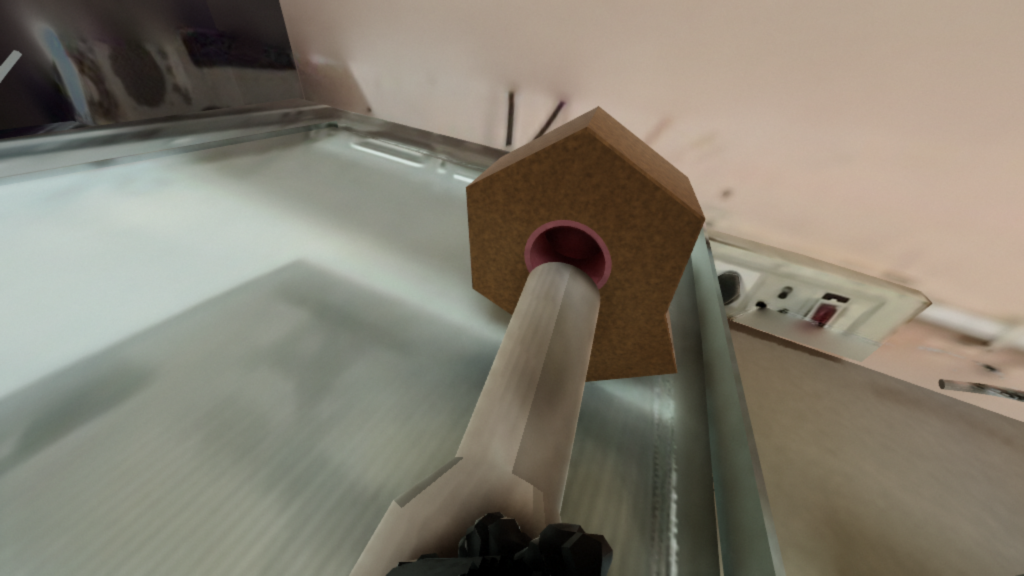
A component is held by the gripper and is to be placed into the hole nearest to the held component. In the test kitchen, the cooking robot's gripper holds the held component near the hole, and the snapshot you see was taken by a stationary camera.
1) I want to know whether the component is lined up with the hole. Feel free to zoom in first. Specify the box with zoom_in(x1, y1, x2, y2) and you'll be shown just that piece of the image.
zoom_in(270, 150, 690, 570)
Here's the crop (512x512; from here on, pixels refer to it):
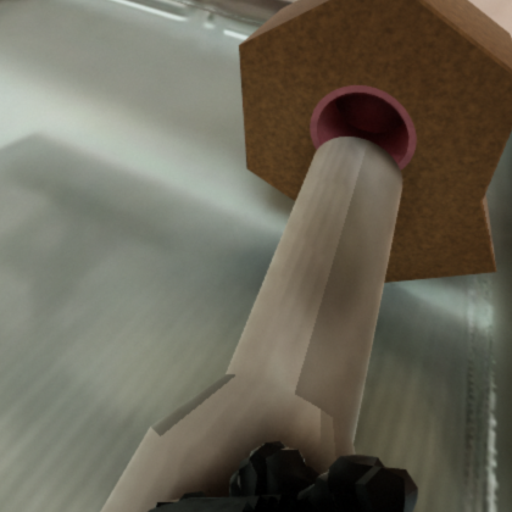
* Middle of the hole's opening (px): (362, 135)
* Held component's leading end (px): (356, 174)
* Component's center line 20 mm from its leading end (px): (324, 263)
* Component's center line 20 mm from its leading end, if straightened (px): (333, 259)
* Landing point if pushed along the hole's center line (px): (369, 130)
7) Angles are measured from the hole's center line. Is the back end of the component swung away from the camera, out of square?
Yes
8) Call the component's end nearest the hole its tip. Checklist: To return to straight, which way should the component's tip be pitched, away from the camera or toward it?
The tip should be pitched 4° away from the camera.
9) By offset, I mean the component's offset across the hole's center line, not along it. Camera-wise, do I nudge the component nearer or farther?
farther
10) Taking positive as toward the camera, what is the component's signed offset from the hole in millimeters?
+1.7 mm
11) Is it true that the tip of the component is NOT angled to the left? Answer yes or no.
yes
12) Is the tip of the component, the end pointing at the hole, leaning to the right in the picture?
Yes
